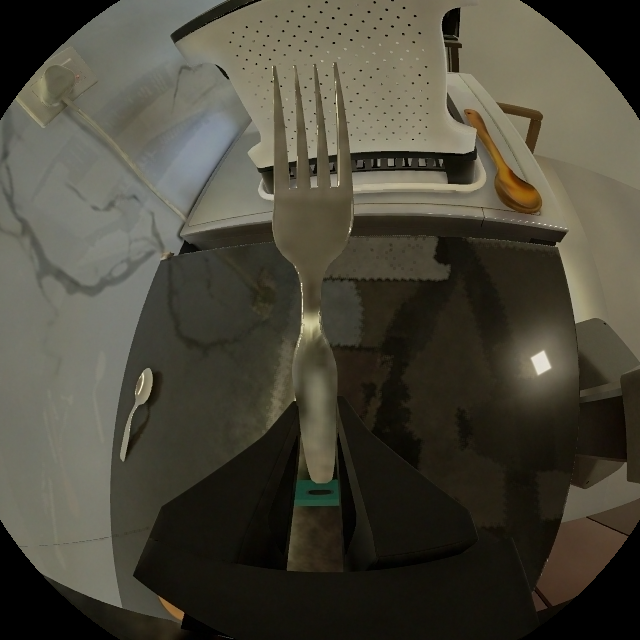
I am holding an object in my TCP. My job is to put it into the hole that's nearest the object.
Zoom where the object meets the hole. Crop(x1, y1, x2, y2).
crop(270, 420, 370, 520)
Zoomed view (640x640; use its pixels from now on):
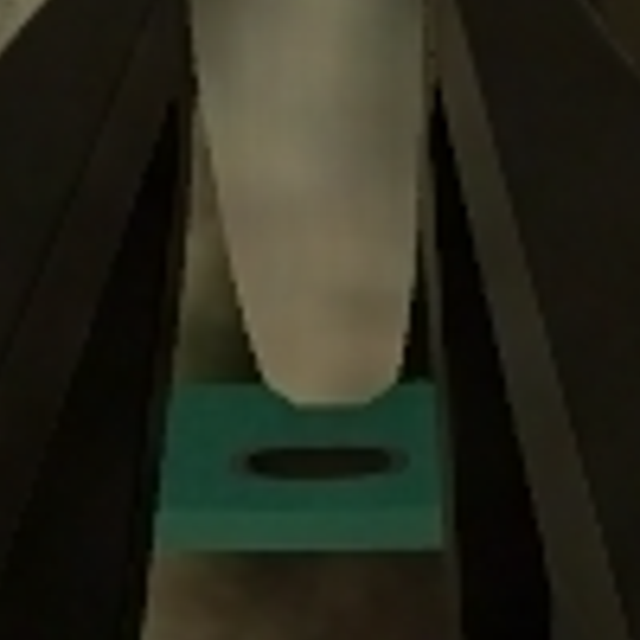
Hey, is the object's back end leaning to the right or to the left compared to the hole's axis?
Right
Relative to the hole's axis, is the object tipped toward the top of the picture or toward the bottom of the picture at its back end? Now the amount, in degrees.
Up, 17.4°
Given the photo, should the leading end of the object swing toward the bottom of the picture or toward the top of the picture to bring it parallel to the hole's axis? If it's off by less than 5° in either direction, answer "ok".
Up
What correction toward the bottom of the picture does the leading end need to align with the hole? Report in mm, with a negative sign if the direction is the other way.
0
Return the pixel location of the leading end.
(333, 403)
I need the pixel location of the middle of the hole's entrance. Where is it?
(318, 463)
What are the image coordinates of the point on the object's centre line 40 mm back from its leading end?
(314, 140)
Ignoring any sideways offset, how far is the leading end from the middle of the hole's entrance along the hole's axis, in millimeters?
Unclear from nearly end-on: about 24 to 44 mm. A side view would settle it.
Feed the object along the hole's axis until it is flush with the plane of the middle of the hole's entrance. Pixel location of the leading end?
(364, 461)
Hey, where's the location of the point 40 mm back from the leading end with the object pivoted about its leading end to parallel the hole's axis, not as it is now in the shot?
(274, 287)
